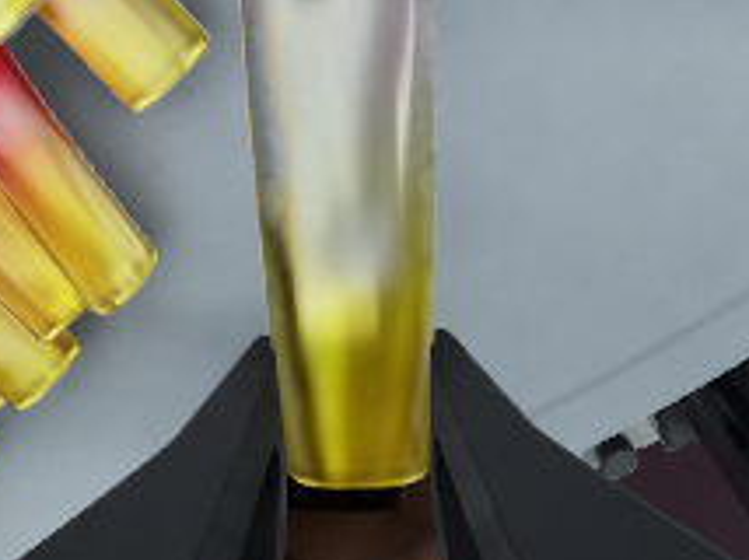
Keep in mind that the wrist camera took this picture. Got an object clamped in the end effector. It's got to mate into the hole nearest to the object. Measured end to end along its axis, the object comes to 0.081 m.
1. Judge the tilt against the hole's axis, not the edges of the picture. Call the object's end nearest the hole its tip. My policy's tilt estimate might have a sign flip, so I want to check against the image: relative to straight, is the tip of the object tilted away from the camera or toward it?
The tip is tilted away from the camera.
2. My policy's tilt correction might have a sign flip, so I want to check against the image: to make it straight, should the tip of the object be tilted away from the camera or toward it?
The tip should be tilted toward the camera.
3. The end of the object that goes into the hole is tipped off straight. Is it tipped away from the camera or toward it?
away
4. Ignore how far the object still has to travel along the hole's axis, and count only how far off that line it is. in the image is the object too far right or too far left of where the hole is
too far right
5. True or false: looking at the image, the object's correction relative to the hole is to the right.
False
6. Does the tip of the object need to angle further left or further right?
Further left
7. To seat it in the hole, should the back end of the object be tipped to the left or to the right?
right
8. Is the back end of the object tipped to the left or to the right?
left
